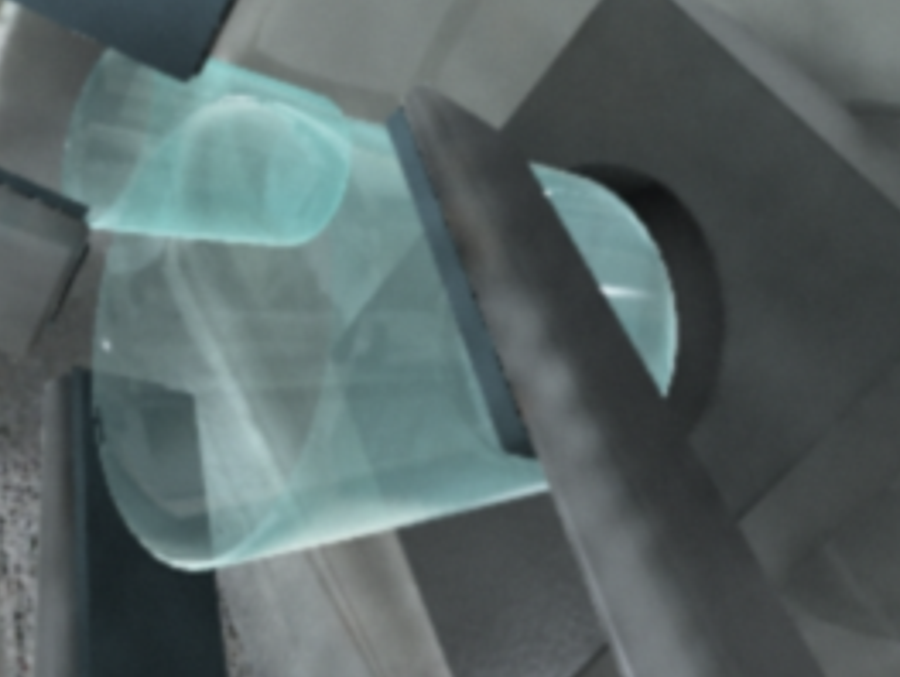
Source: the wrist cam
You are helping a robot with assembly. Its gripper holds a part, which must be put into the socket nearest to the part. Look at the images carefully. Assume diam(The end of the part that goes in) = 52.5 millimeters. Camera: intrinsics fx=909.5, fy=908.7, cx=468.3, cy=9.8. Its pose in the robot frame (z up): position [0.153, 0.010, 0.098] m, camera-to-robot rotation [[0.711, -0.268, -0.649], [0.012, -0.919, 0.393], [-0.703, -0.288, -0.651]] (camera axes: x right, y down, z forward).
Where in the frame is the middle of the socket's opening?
(589, 312)

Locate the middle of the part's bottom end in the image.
(556, 320)

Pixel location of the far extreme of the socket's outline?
(481, 301)

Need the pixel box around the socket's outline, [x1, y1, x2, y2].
[480, 162, 724, 481]

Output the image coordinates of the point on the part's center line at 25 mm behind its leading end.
(458, 318)

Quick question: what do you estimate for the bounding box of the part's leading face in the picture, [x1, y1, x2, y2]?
[456, 178, 680, 476]

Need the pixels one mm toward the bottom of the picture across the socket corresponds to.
5.9

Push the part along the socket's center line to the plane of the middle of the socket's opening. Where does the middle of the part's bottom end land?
(570, 321)

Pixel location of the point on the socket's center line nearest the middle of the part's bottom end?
(575, 311)

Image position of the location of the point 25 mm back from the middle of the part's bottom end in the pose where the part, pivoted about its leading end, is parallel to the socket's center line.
(455, 309)

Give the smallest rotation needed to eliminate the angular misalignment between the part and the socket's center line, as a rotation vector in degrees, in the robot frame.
[-3, -1, 0]

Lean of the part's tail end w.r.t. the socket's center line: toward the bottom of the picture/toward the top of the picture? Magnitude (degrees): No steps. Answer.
down, 3 deg

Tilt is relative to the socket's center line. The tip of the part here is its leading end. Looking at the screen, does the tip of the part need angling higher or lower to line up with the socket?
Lower

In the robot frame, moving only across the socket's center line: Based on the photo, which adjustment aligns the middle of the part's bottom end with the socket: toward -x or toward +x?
+x

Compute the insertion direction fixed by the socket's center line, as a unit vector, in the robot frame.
[0.00, 0.00, -1.00]

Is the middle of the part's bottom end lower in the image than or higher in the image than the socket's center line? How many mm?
lower, 1.9 mm

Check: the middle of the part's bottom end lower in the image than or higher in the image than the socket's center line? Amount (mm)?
lower, 1.9 mm

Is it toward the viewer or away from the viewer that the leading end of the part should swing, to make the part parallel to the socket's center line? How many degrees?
toward, 1 deg

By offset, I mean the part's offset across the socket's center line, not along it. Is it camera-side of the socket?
No.

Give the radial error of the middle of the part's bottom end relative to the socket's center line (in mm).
4.4 mm
